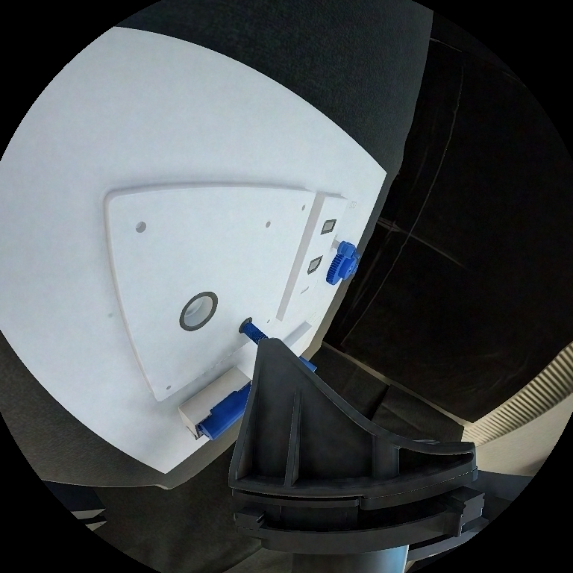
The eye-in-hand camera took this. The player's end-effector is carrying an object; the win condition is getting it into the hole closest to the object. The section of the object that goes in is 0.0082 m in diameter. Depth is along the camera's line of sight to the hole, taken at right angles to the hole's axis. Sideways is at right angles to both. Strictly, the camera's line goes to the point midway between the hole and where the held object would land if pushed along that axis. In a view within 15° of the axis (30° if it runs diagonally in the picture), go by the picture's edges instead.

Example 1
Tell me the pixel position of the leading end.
(247, 327)
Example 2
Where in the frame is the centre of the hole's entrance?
(245, 325)
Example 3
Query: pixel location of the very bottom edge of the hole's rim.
(241, 330)
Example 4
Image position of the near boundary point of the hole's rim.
(243, 323)
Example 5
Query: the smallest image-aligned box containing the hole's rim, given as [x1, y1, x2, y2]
[240, 319, 250, 330]
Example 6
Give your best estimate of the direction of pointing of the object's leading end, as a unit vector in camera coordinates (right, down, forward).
[-0.71, -0.45, 0.54]
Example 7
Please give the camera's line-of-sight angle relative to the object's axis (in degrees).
56°
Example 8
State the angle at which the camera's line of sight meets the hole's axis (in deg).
66°
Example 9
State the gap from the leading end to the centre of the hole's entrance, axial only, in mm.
1.7 mm
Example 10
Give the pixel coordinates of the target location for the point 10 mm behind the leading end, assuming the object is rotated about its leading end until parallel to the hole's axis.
(258, 336)
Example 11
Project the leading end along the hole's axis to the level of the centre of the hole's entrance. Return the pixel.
(245, 325)
